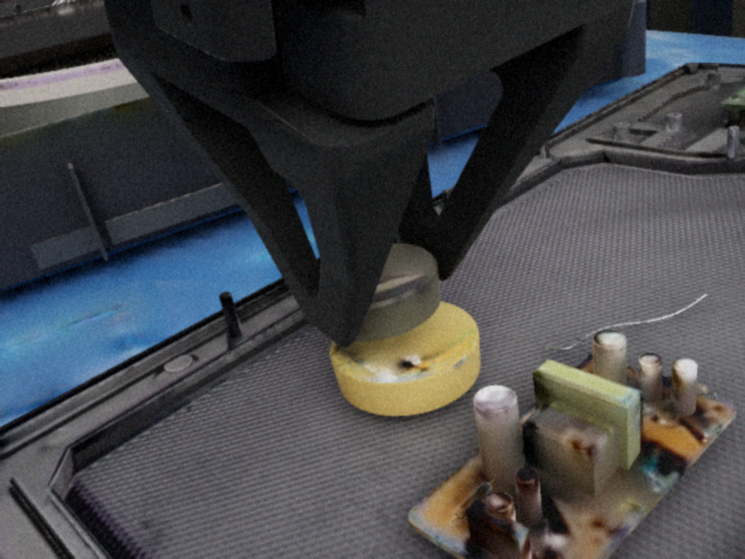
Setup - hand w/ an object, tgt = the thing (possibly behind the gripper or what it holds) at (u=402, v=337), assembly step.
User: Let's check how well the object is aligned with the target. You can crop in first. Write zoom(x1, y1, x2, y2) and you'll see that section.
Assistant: zoom(250, 200, 570, 520)
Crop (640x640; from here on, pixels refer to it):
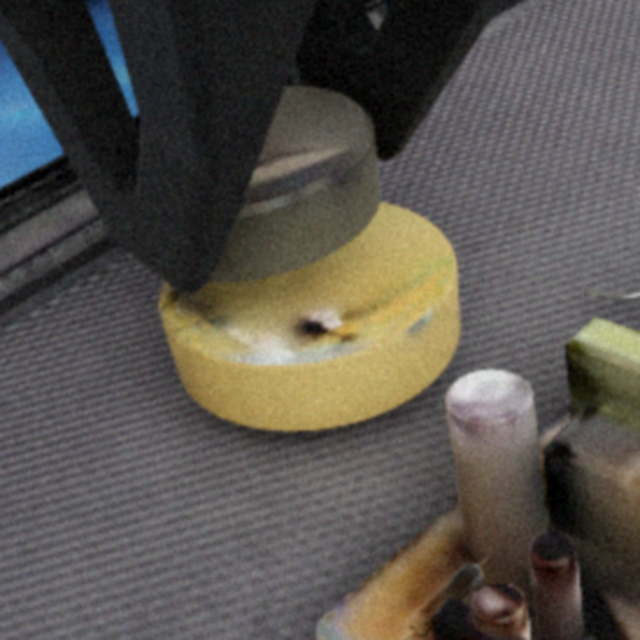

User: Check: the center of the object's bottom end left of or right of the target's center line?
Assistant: left

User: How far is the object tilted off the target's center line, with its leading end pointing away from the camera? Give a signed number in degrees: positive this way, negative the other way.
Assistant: -1

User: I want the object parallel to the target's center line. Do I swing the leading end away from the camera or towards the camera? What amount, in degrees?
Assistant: 1° away

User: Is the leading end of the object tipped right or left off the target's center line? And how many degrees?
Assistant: 3° right

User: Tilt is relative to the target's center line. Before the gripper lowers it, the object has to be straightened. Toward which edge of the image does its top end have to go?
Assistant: Right

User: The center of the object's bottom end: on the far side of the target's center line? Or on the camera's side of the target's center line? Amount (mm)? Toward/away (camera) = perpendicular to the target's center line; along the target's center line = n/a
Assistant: 1 mm to the far side

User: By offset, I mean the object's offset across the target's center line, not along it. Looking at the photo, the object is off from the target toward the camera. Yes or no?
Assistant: No

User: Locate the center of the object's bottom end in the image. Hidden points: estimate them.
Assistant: x=261, y=213

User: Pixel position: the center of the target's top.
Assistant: x=305, y=273

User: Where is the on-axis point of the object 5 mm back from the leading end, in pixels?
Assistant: x=252, y=180

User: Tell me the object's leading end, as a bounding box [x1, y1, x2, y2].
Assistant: [143, 152, 380, 282]

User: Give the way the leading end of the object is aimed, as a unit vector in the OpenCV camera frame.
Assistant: [0.22, 0.86, 0.45]

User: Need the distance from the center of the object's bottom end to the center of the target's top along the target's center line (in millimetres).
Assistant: 9

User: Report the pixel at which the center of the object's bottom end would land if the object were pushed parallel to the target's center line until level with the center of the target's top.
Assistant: x=273, y=274
